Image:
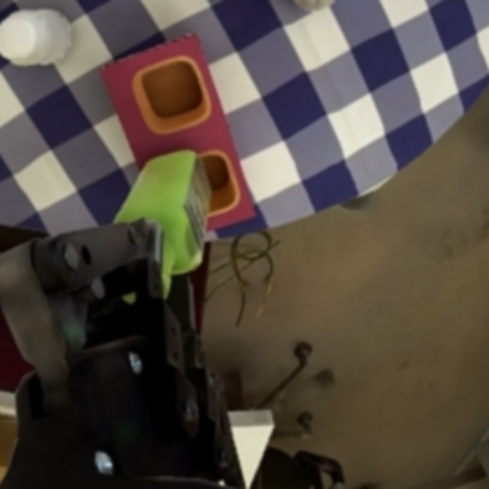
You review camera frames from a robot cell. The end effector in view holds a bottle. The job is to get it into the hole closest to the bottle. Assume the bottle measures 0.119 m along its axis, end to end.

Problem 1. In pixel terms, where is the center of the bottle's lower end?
(178, 180)
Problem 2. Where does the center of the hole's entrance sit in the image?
(204, 186)
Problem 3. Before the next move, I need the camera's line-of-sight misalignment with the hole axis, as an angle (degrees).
21
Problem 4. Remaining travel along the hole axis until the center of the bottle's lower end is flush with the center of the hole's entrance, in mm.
Unclear at this size: roughly 6 to 37 mm. A closer look would help.
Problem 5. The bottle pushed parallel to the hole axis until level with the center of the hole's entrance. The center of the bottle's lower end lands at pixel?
(178, 174)
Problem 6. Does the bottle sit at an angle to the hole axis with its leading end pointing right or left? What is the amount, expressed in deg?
8 degrees right
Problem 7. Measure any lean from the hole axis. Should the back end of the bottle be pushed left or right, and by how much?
Right, 8°
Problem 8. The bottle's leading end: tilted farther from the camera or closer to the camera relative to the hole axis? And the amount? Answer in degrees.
3 degrees closer
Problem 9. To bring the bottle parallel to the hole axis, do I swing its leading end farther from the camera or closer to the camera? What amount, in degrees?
3 degrees farther
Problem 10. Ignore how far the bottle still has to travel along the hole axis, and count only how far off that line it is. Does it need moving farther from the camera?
Yes.
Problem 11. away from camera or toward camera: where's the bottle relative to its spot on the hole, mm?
toward camera, 10.5 mm
